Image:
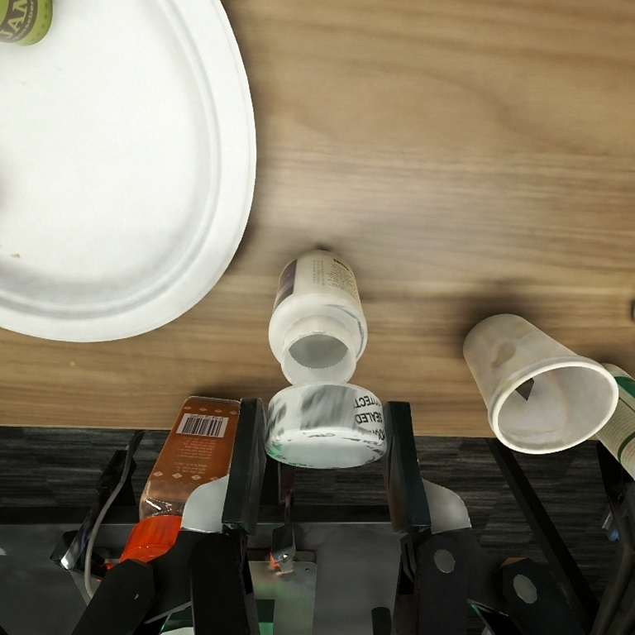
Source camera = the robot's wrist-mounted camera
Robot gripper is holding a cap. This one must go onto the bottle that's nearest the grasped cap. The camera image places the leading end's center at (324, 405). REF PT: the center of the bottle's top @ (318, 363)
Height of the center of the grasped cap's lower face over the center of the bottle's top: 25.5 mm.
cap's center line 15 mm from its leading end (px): (325, 448)
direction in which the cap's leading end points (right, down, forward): [0.01, -0.79, 0.61]
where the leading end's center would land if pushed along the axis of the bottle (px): (323, 362)
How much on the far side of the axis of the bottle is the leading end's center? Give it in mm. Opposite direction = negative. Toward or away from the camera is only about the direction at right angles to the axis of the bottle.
-0.5
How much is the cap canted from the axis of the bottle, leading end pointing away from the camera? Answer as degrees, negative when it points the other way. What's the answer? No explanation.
-24.1
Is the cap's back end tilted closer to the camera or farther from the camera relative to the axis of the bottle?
farther
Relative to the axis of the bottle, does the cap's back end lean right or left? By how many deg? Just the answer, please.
left, 1.5 deg
